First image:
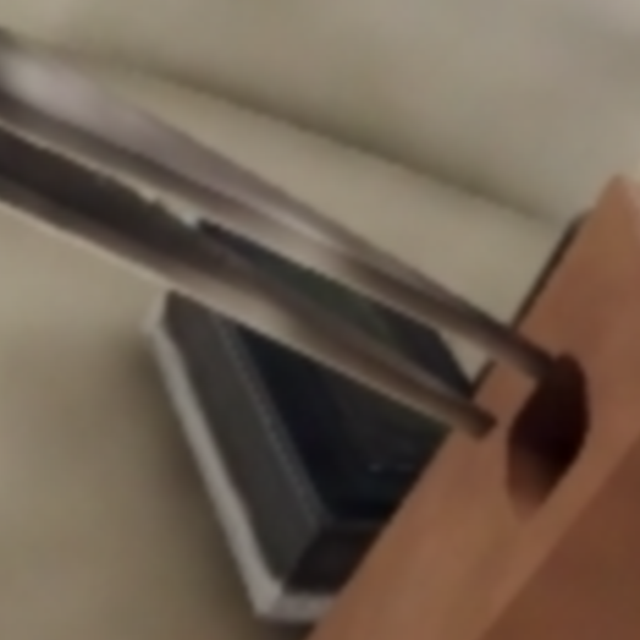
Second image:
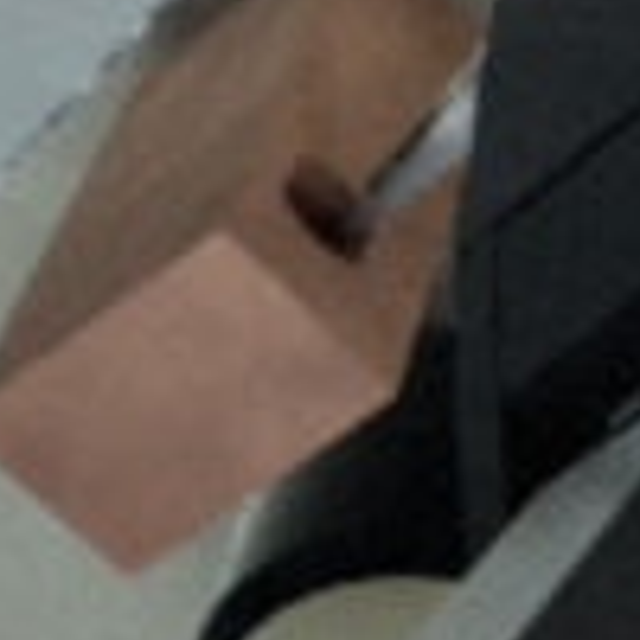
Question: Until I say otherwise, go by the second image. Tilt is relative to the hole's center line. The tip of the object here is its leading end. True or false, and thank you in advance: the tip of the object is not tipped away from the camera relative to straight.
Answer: False
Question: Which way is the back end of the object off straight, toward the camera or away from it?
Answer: Toward the camera, by 14°.
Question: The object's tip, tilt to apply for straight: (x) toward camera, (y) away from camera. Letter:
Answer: x
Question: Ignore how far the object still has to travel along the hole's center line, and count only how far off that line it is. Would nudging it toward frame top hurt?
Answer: No
